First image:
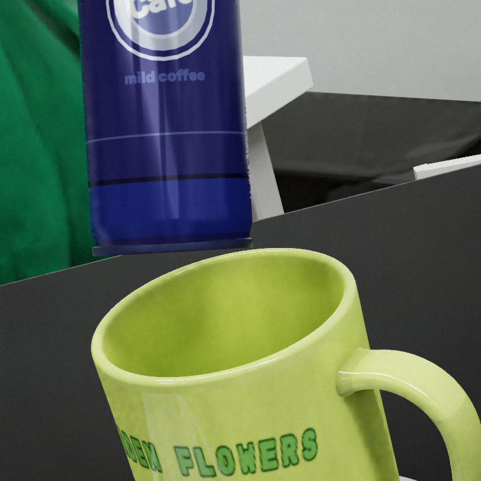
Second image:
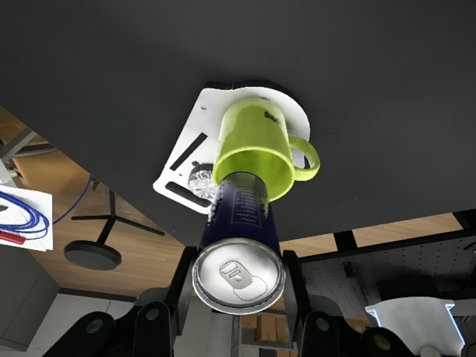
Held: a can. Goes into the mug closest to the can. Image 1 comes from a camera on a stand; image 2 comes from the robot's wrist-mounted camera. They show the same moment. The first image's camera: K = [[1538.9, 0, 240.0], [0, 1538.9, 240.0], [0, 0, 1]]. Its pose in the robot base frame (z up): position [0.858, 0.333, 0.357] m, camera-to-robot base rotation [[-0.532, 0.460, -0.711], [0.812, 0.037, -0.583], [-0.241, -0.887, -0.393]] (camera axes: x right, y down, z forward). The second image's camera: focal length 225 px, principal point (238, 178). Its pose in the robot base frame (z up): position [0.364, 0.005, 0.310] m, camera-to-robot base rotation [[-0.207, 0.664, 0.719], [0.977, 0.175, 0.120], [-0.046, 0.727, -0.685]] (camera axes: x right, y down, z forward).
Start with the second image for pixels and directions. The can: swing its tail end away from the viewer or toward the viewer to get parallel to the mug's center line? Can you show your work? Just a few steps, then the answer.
If it were straight, the can would be seen about 51° from end-on
It's seen about 25° from end-on
Its tail end leans 51 - 25 = 26° toward the viewer, so its leading end points away from the viewer
So: away
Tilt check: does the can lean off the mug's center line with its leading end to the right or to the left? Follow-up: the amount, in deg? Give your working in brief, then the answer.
Leading end at (241, 195)
50 mm back along its center line: (240, 222)
If it were straight, that would be at (239, 242)
The difference has a component of 1.0 px to the right
At about 1.26 px/mm, that's 1.0 / 1.26 = 0.8 mm
Its tail end leans asin(0.8 / 50) = 1° that way, so its leading end points to the left
So: left, 1°
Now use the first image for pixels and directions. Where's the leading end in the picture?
(173, 251)
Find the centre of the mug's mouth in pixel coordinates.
(221, 309)
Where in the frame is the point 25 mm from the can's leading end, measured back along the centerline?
(168, 171)
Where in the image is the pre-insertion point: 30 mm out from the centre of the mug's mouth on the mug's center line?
(197, 223)
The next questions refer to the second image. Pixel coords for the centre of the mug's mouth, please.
(253, 179)
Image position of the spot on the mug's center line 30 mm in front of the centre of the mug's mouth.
(253, 202)
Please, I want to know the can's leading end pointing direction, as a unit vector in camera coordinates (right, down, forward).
[0.03, -0.36, 0.93]
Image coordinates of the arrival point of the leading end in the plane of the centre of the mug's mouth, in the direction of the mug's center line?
(242, 179)
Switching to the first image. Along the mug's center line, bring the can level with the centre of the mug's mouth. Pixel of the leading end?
(190, 310)
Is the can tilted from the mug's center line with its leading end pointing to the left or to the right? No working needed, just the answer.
left
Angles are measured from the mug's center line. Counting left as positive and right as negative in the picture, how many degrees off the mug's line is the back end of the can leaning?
-13°
